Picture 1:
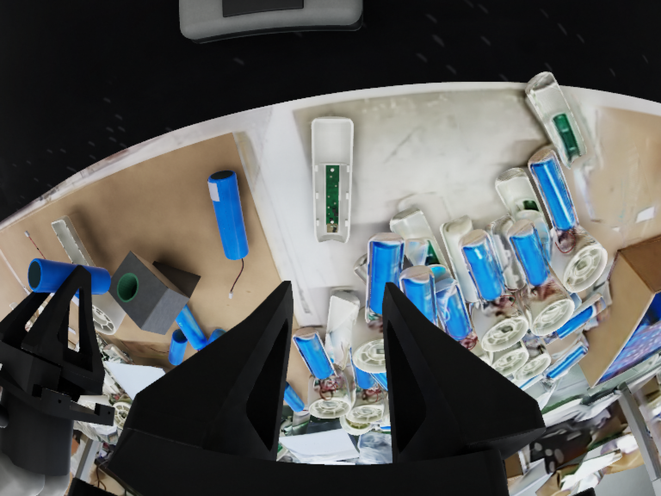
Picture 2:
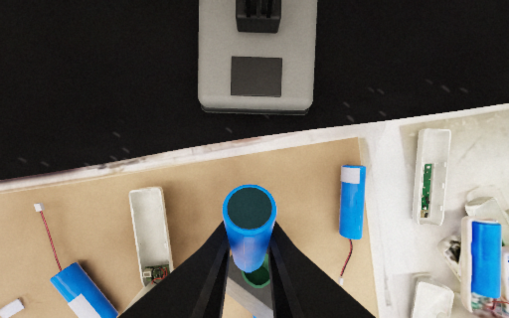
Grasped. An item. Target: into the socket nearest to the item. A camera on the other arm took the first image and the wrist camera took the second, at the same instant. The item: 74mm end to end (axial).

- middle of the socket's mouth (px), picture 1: (127, 287)
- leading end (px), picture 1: (102, 281)
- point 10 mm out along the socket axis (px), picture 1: (120, 284)
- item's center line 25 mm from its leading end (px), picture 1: (82, 279)
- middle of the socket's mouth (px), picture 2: (258, 268)
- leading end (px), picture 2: (248, 254)
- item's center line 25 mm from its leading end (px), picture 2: (249, 243)
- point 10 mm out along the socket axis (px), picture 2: (258, 262)
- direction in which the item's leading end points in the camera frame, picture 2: [-0.03, 0.64, 0.76]
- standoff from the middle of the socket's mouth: 26.7 mm
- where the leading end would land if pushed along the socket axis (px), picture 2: (248, 271)
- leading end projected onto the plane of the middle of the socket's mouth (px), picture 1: (121, 289)

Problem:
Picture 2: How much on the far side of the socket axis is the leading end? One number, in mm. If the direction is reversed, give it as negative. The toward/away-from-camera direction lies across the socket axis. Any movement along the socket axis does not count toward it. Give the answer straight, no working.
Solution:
-2.8

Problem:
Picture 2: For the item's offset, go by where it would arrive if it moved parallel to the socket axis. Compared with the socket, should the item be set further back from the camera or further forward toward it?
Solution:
Further back

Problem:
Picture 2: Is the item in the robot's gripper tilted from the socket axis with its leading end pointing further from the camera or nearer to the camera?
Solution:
further

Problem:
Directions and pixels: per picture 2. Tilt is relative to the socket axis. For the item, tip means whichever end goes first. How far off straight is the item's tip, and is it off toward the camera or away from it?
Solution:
13.3°, away from the camera

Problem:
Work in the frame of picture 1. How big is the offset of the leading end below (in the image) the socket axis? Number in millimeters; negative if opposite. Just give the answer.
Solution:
4.0

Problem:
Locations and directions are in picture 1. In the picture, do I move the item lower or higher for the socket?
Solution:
Move it higher in the picture.

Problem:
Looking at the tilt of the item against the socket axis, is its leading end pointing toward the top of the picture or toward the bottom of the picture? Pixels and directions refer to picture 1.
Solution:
up

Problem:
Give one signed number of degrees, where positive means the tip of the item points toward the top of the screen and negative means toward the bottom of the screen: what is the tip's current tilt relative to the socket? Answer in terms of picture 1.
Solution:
13.0
